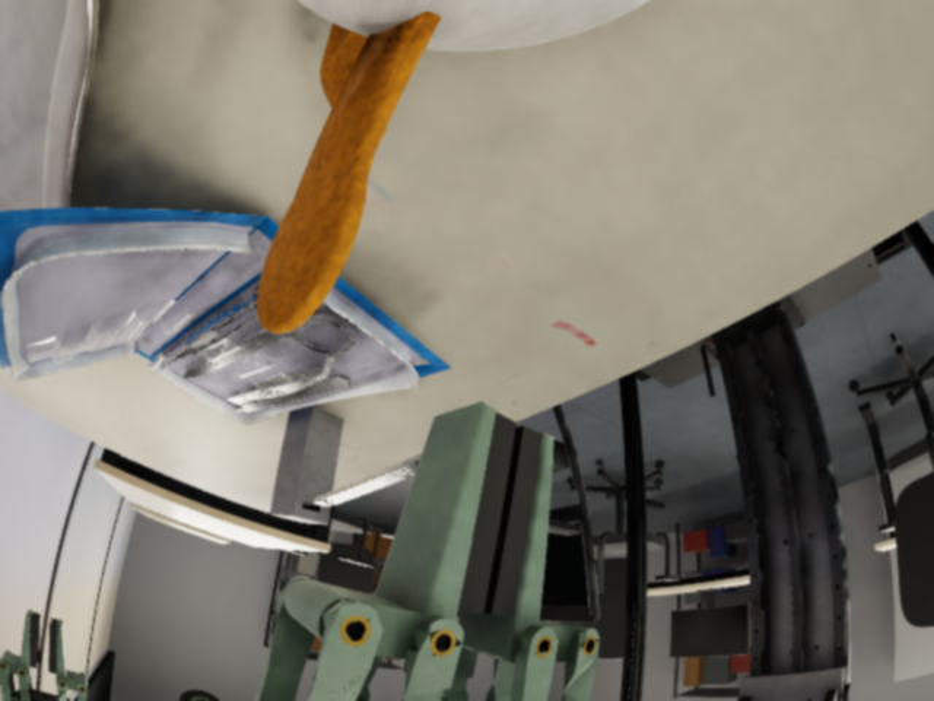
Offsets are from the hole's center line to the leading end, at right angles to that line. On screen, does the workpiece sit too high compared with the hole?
Yes
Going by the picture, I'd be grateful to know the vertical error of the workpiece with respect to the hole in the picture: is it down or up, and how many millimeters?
Up, 1.6 mm
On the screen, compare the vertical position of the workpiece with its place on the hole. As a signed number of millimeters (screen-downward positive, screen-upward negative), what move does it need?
+1.6 mm
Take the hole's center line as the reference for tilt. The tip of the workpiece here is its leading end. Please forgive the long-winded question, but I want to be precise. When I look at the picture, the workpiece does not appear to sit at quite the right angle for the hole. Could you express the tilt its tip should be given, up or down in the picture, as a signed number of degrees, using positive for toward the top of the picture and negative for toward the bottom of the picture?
+9°
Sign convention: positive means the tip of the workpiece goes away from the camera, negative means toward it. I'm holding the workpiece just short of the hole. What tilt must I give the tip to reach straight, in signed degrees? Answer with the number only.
-14
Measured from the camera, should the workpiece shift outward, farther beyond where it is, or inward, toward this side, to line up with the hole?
Outward
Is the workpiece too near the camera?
Yes
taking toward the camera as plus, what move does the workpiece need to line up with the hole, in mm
-8.3 mm
